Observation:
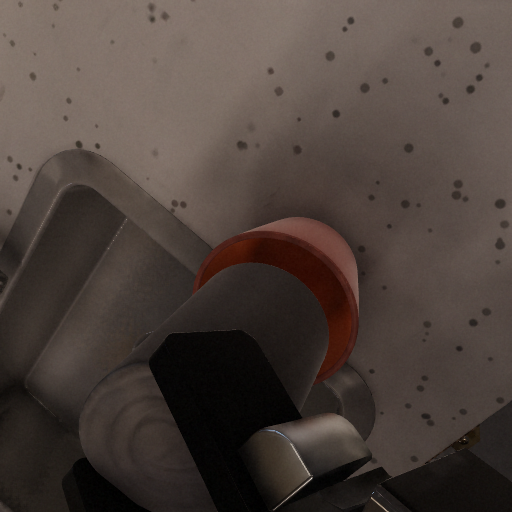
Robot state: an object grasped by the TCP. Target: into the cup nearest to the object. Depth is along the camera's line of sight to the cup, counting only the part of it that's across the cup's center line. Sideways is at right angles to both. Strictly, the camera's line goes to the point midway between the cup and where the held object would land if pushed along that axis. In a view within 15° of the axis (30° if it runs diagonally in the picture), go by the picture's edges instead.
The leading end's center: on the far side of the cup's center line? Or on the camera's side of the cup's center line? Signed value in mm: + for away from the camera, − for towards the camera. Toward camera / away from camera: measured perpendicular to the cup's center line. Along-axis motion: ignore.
-3
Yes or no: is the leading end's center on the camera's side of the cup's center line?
Yes
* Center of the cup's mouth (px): (271, 314)
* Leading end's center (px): (261, 326)
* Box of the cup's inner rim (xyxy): [197, 239, 351, 384]
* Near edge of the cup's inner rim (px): (313, 254)
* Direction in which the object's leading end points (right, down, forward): [0.33, -0.34, 0.88]
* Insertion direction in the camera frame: [0.33, -0.34, 0.88]
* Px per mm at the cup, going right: 3.0
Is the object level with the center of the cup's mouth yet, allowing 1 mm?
No
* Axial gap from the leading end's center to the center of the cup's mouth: 14 mm
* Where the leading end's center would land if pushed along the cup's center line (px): (274, 307)
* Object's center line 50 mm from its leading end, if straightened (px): (191, 425)
